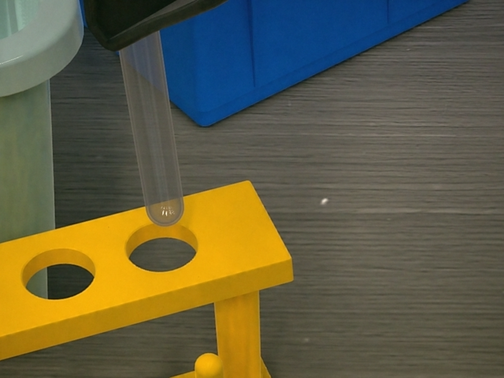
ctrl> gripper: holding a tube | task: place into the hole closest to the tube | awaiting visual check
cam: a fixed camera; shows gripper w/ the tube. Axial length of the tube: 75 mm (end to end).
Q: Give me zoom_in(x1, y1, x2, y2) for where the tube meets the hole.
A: zoom_in(30, 80, 280, 330)
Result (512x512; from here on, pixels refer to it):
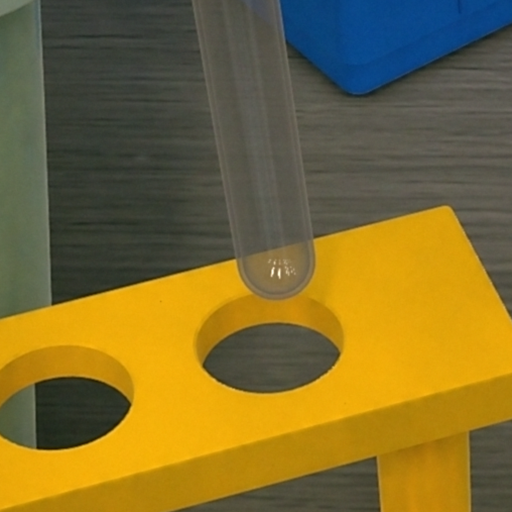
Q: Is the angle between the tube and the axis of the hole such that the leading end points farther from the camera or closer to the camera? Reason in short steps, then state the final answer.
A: If it were straight, the tube would be seen about 48° from end-on
It's seen about 51° from end-on
Its rear end leans 51 - 48 = 3° farther from the camera, so its leading end points closer to the camera
=> closer
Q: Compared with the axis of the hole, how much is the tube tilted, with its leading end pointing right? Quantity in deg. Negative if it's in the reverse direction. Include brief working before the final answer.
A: Leading end at (281, 291)
50 mm back along its center line: (237, 11)
If it were straight, that would be at (258, 22)
The difference has a component of 20.1 px left
At about 7.29 px/mm, that's 20.1 / 7.29 = 2.8 mm
Its rear end leans asin(2.8 / 50) = 3° that way, so its leading end points right
=> 3
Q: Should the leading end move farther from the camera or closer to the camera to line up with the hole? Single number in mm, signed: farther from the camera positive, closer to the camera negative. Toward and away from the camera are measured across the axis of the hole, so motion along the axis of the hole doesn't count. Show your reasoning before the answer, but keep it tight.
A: Leading end at (281, 291), hole at (269, 339)
Gap along the axis ≈ 4.6 mm
Pushed straight in, it lands at (283, 314)
Its miss has a component of 23.8 px farther from the camera
Scale that way ≈ 4.65 px/mm
Offset = 23.8 / 4.65 = 5.1 mm
=> -5.1
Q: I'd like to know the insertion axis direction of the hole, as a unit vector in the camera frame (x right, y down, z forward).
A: [0.03, 0.75, 0.66]
